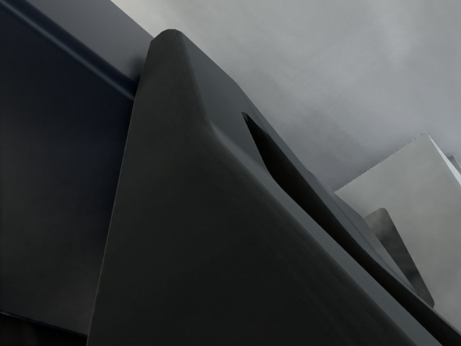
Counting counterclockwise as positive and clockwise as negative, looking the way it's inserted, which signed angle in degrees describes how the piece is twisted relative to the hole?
9°
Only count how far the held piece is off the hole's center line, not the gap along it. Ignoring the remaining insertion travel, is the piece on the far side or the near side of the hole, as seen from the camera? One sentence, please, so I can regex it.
It is on the near side.
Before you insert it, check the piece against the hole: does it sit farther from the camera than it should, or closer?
Closer
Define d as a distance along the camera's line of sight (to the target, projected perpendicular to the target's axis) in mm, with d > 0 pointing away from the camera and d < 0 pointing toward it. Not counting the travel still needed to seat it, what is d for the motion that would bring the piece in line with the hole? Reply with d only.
2
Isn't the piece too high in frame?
No
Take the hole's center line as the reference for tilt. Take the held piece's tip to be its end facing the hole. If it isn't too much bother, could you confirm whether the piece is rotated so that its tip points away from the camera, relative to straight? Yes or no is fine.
Yes
